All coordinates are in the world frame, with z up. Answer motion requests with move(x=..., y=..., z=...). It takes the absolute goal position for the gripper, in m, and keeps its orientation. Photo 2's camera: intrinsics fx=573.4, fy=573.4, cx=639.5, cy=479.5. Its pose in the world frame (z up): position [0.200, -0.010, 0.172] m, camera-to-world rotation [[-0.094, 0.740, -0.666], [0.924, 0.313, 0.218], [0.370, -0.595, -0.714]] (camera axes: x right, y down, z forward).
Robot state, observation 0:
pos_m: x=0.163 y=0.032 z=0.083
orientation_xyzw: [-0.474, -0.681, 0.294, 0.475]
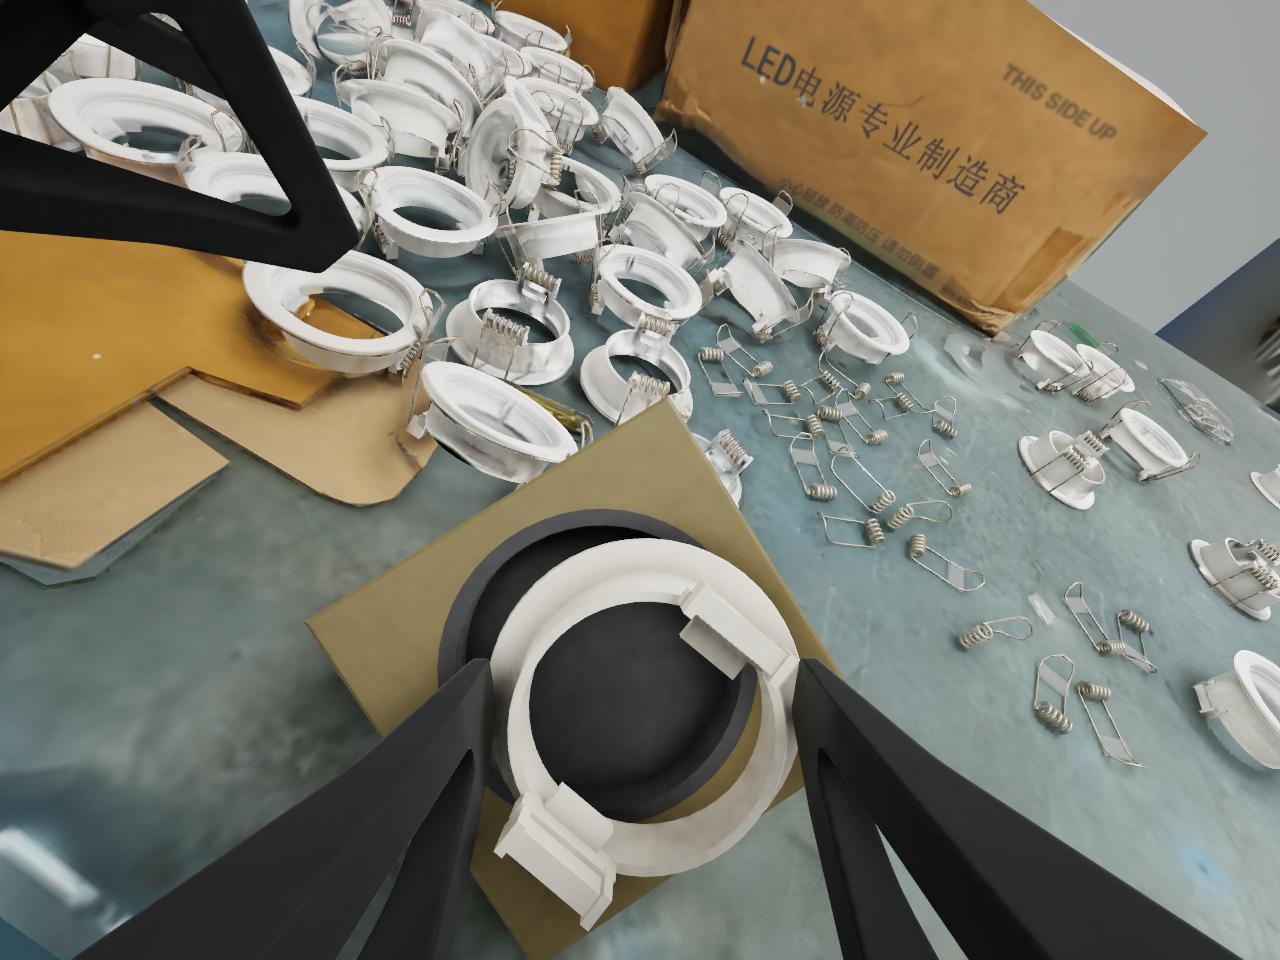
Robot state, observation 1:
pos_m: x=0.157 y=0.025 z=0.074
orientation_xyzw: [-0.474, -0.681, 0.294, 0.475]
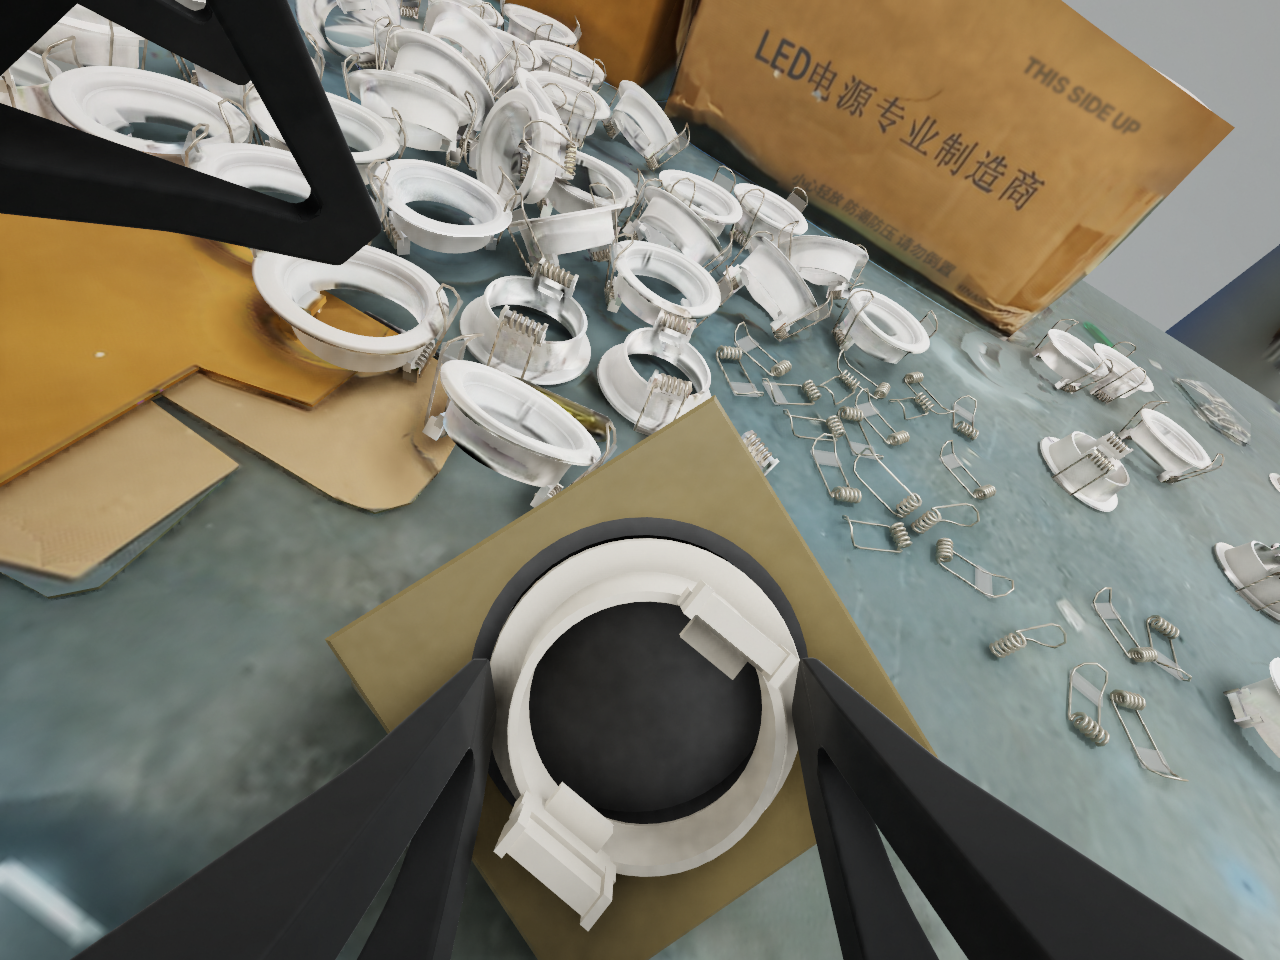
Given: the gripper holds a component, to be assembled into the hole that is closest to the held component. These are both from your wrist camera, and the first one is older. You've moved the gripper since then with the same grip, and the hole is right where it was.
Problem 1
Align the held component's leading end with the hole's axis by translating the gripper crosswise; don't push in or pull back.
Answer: move(x=0.157, y=0.025, z=0.074)

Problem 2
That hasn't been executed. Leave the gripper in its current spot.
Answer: move(x=0.157, y=0.025, z=0.074)

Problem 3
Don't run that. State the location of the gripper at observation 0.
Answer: x=0.163 y=0.032 z=0.083
